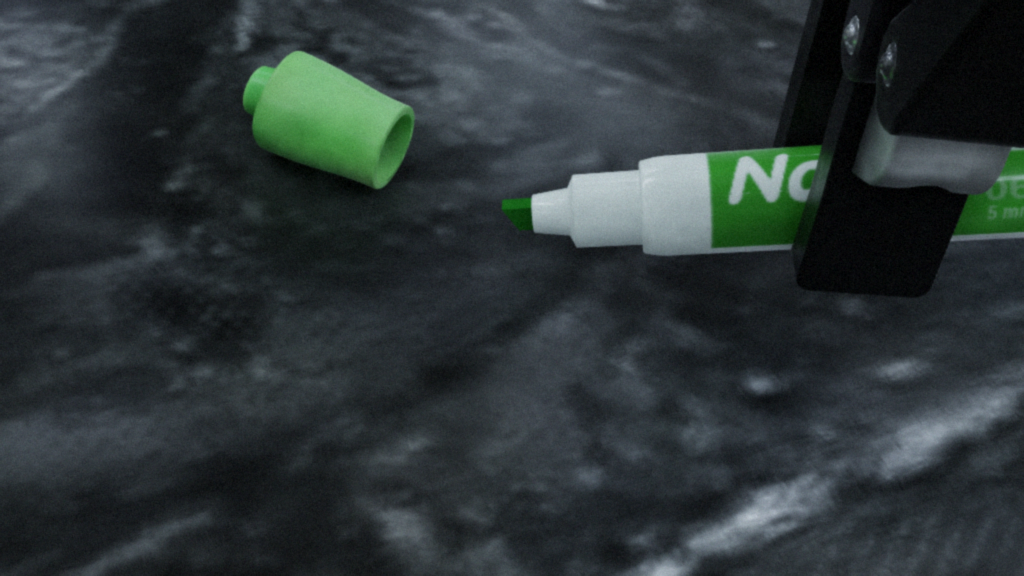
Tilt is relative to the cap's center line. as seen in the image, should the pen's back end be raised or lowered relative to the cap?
it should be lowered.
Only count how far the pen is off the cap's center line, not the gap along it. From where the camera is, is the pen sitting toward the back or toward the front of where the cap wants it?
front
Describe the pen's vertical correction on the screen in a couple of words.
Move it up
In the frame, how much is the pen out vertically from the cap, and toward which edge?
2.5 mm, toward the bottom edge
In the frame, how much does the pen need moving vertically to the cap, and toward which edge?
2.5 mm, toward the top edge
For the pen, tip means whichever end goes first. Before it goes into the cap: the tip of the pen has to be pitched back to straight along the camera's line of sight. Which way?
Away from the lens
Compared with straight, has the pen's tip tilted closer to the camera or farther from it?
Closer to the camera.
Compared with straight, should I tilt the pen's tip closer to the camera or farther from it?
Farther from the camera.
